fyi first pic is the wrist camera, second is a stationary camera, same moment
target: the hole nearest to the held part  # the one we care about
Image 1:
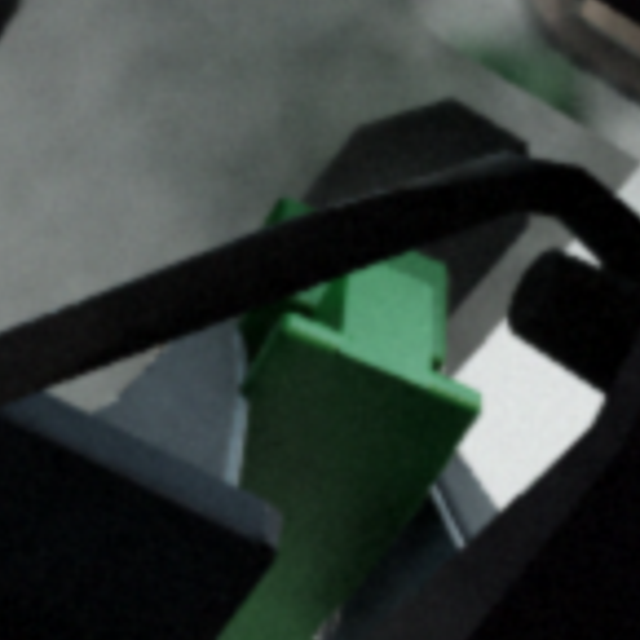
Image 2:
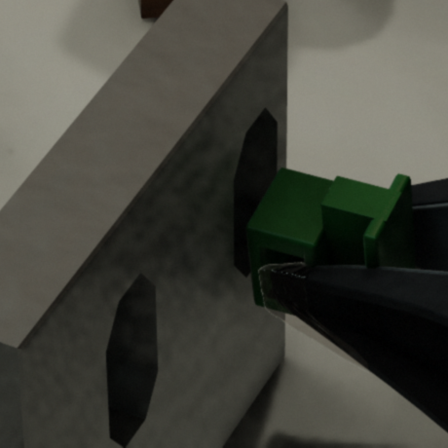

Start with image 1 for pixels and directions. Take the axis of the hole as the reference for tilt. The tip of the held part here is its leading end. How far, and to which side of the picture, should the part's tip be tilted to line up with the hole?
2.4° to the right

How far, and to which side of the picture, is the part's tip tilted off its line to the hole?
2.4° to the left

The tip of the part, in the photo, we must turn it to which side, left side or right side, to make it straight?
right

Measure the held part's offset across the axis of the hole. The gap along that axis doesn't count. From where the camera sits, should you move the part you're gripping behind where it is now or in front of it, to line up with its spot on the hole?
In front

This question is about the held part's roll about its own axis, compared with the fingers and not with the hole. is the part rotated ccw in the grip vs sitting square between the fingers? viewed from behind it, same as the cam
yes

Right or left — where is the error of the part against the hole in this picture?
Left

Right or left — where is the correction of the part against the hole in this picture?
Right

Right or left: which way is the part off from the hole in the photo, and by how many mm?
Left, 6.6 mm
